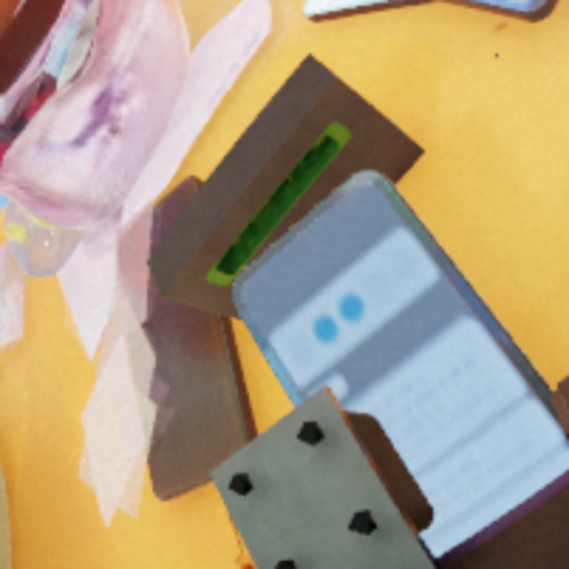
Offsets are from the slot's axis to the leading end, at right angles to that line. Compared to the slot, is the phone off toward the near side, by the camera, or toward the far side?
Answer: Toward the near side, 16.3 mm.

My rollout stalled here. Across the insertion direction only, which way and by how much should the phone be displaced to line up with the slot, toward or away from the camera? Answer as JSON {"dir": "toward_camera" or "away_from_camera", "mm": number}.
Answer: {"dir": "away_from_camera", "mm": 16.3}

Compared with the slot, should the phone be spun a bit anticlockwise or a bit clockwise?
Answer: anticlockwise

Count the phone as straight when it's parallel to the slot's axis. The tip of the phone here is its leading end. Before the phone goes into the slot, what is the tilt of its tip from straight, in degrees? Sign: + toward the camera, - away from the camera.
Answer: +14°
